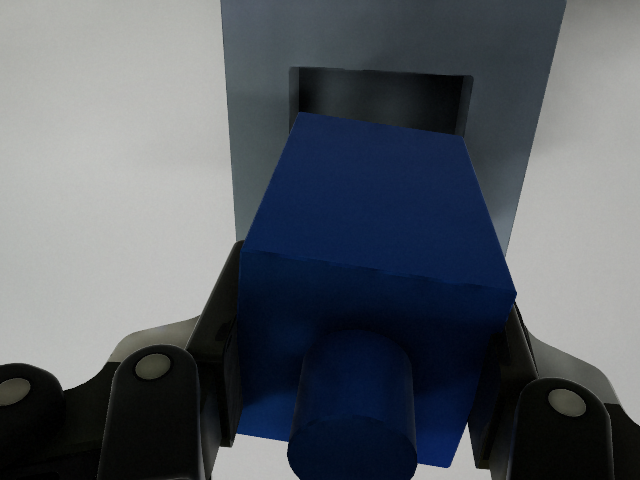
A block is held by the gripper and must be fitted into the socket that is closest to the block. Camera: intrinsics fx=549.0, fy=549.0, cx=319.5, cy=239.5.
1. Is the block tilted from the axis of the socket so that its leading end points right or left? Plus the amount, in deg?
1.0° left
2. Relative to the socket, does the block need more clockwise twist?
No.
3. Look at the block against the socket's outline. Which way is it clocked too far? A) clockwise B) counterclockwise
A
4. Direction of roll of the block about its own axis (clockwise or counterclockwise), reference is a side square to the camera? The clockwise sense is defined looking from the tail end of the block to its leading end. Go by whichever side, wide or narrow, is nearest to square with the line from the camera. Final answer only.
Clockwise
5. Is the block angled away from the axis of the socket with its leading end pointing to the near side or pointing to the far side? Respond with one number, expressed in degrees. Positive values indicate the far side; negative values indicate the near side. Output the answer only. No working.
0.4
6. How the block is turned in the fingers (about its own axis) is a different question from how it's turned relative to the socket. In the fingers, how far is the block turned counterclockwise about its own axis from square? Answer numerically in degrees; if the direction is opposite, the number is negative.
-6.0
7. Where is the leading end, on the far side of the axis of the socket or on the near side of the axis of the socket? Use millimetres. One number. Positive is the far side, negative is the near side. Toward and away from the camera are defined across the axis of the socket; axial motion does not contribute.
7
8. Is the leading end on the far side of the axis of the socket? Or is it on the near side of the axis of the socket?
Far side
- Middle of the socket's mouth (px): (373, 156)
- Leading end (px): (366, 197)
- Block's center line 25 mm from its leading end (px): (364, 242)
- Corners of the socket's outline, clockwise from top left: (289, 66), (473, 75), (446, 235), (290, 223)
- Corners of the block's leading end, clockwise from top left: (298, 110), (463, 135), (426, 272), (283, 249)
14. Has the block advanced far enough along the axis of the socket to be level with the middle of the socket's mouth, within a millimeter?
No
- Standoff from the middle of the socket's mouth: 14 mm
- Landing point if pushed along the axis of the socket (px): (369, 176)
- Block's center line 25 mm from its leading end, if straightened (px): (362, 242)
